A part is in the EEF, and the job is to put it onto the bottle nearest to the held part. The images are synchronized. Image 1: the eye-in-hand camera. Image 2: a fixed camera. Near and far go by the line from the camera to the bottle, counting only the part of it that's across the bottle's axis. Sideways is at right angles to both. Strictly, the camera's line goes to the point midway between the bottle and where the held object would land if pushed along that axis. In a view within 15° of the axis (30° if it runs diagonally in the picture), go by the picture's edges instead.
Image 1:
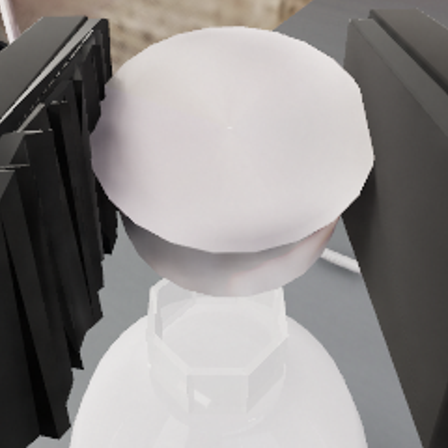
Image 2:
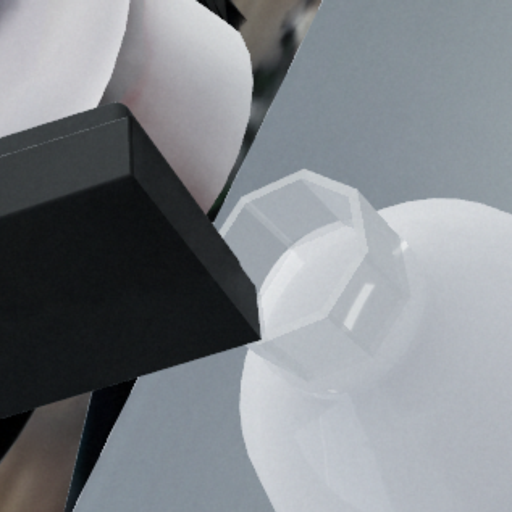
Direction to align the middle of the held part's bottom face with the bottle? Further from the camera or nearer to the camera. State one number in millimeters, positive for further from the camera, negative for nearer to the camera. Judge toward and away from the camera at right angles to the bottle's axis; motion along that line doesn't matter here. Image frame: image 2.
+1.7
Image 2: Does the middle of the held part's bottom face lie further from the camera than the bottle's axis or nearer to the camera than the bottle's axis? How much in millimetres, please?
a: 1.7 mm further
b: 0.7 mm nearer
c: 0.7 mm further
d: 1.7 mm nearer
d
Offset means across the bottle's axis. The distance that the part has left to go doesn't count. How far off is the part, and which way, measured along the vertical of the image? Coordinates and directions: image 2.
0.7 mm toward the bottom
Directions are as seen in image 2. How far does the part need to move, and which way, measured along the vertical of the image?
0.7 mm toward the top
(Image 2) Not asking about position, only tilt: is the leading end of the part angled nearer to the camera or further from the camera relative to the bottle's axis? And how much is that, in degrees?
8 deg nearer
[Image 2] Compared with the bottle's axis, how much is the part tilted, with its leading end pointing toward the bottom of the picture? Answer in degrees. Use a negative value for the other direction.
-13
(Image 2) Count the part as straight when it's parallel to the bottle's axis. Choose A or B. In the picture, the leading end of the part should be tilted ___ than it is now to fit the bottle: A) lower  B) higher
A
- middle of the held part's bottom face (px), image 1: (228, 194)
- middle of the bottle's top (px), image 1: (216, 310)
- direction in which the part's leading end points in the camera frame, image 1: [0.04, 0.57, 0.82]
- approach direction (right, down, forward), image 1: [0.03, 0.77, 0.64]
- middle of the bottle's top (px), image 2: (282, 254)
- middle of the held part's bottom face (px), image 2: (156, 146)
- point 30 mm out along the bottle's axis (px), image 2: (143, 126)
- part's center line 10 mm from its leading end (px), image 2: (79, 105)
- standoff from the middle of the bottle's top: 28.3 mm
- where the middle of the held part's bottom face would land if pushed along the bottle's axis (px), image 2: (285, 264)
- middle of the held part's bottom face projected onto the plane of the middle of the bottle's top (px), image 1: (226, 309)
